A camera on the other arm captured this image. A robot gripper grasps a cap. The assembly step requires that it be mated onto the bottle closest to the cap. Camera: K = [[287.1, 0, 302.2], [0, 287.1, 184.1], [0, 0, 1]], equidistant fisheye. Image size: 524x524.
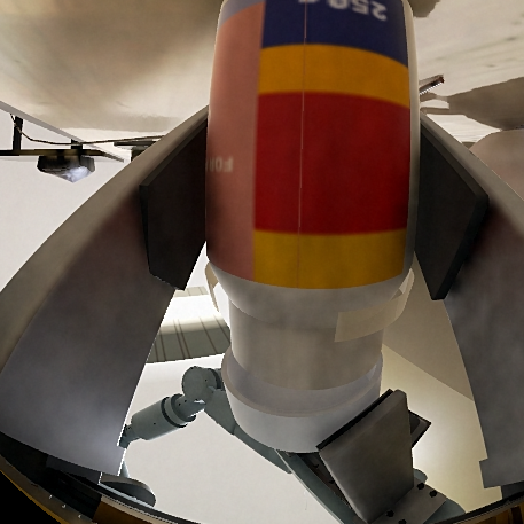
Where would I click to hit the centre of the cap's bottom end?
(301, 357)
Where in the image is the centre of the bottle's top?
(306, 341)
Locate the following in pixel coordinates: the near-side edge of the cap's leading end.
(298, 417)
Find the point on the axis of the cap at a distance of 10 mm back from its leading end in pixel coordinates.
(303, 378)
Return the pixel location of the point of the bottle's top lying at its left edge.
(233, 336)
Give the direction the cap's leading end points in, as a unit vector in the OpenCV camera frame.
[-0.06, -0.99, -0.08]
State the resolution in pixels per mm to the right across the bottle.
3.2
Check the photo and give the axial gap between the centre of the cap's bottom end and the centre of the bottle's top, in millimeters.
7.0
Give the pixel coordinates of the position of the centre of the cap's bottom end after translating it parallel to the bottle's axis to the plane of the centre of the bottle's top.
(301, 340)
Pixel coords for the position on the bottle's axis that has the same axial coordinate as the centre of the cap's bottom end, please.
(305, 359)
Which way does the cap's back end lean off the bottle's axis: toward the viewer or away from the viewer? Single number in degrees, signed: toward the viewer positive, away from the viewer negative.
-3
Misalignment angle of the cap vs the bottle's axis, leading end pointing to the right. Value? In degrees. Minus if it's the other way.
-5
